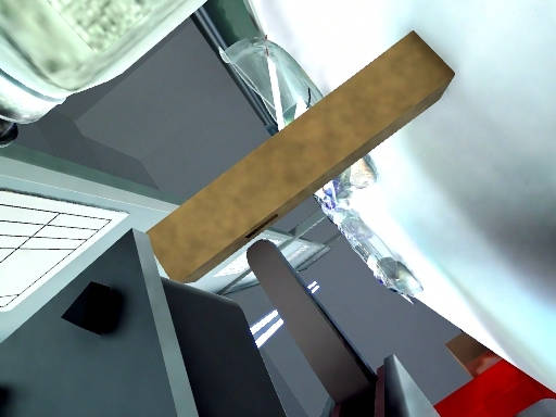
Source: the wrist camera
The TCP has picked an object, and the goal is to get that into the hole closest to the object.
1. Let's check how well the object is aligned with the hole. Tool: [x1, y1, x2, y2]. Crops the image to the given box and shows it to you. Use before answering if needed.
[200, 200, 370, 370]
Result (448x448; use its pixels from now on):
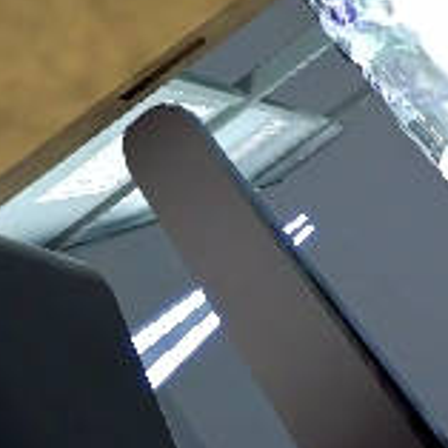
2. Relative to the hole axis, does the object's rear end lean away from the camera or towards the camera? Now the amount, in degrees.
Towards, 1 degree
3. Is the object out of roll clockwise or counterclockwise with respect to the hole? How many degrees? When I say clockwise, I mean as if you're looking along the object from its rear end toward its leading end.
Counterclockwise, 20 degrees
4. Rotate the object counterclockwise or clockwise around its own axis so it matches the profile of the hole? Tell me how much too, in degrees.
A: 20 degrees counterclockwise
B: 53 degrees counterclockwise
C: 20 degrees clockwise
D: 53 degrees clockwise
C
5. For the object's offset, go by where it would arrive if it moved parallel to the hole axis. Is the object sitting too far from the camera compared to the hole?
Yes
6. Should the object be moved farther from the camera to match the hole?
No
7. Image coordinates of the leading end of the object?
[143, 115]
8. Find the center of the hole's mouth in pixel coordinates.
[163, 69]
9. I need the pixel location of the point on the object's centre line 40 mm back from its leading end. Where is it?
[357, 420]
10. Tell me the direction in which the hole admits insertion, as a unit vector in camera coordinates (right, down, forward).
[-0.58, -0.78, 0.22]
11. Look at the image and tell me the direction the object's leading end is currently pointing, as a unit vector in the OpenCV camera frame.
[-0.58, -0.78, 0.23]
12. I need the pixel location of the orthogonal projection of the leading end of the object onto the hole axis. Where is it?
[176, 87]
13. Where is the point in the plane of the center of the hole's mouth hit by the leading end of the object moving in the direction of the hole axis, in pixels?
[131, 98]
